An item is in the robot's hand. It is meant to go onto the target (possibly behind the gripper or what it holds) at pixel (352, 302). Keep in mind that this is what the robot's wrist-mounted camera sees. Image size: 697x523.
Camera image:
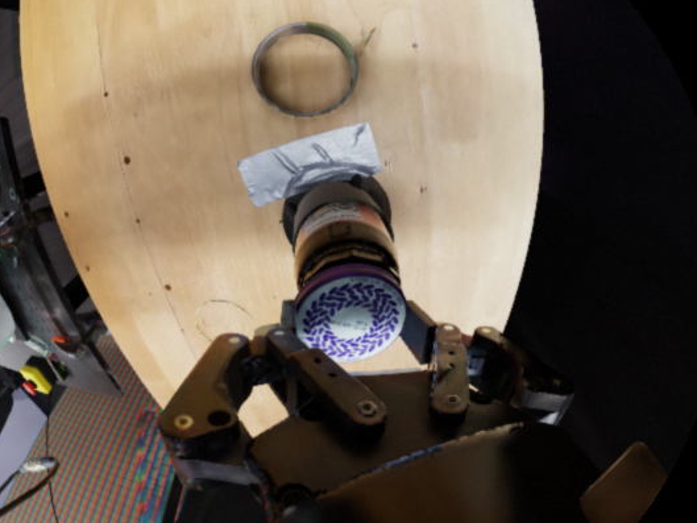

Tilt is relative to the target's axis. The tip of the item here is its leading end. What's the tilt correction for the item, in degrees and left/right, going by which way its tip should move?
4° right
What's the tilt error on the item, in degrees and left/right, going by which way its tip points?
4° left
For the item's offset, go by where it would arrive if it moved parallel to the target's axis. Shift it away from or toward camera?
Toward
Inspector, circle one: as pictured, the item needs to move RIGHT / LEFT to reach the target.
Right
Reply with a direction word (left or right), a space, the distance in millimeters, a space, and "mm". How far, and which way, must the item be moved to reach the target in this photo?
right 2.5 mm
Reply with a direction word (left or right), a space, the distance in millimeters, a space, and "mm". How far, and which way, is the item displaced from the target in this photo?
left 2.5 mm
